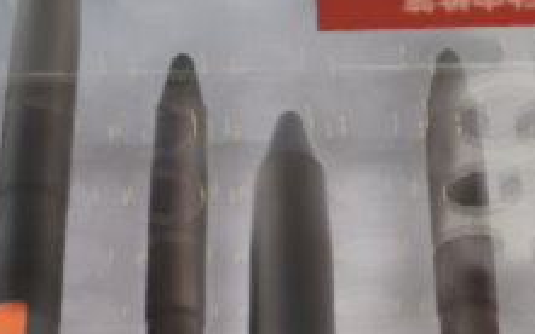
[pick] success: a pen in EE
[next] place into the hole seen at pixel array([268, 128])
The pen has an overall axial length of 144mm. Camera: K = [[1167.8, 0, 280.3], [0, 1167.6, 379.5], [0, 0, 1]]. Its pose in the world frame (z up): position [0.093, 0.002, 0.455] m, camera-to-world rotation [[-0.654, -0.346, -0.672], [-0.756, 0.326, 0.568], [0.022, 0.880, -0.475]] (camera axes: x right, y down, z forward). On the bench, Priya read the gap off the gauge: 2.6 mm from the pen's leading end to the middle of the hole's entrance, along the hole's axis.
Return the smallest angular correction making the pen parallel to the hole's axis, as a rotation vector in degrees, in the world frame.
[-5, -8, 0]
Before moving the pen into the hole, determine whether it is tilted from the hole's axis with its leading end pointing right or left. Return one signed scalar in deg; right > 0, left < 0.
1
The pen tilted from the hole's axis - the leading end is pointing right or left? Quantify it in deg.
right, 1°
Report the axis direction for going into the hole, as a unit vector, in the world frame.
[0.00, 0.00, -1.00]
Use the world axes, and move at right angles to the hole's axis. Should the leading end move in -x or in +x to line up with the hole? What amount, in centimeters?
-x, 0.2 cm
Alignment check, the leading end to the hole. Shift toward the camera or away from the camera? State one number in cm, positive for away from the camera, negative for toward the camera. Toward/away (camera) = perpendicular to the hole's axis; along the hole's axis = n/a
0.5
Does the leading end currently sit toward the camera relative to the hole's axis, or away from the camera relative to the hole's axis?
toward
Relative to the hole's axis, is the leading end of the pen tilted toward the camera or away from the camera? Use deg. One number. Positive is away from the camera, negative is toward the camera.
10
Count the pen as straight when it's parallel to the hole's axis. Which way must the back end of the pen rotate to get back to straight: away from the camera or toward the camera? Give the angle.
Away from the camera, 10°
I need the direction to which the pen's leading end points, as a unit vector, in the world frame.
[-0.14, 0.09, -0.99]
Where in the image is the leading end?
(289, 117)
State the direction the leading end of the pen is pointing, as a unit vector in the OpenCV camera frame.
[0.00, -0.79, 0.61]
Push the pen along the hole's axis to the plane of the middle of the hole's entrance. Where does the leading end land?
(289, 103)
